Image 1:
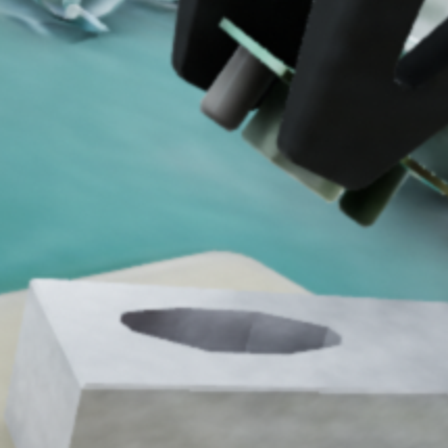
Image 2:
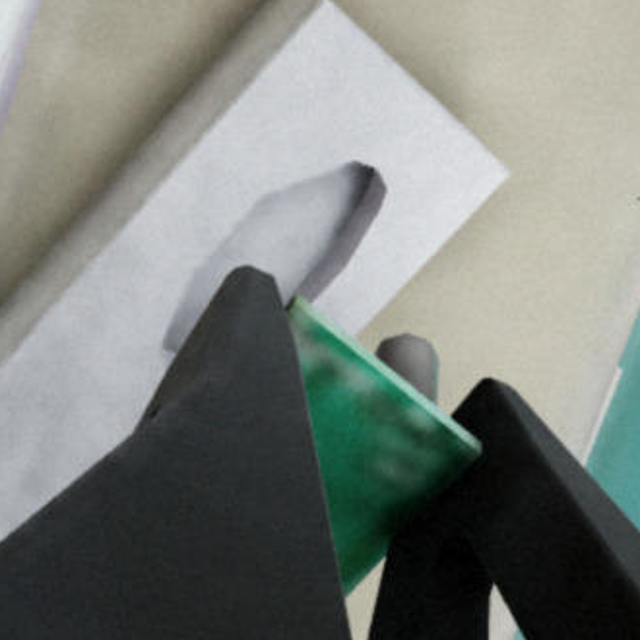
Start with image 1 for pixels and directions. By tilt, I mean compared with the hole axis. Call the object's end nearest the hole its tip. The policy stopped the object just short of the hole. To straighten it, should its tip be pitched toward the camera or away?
Its tip should be pitched away from the camera.
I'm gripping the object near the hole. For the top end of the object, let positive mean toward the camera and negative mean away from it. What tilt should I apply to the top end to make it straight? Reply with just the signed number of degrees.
20
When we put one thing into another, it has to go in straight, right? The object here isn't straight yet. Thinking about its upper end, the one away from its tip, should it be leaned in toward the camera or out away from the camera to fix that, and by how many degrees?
In toward the camera, 20 degrees.
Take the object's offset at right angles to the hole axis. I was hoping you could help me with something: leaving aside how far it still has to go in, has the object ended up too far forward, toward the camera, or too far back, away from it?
back
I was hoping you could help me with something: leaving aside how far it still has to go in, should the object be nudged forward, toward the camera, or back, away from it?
forward
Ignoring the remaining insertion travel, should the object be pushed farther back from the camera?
No.
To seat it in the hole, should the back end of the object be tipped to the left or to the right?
left
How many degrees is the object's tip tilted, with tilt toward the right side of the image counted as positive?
-19°
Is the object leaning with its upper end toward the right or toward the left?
Its upper end is leaning toward the right.
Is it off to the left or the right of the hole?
right
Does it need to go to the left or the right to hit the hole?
left
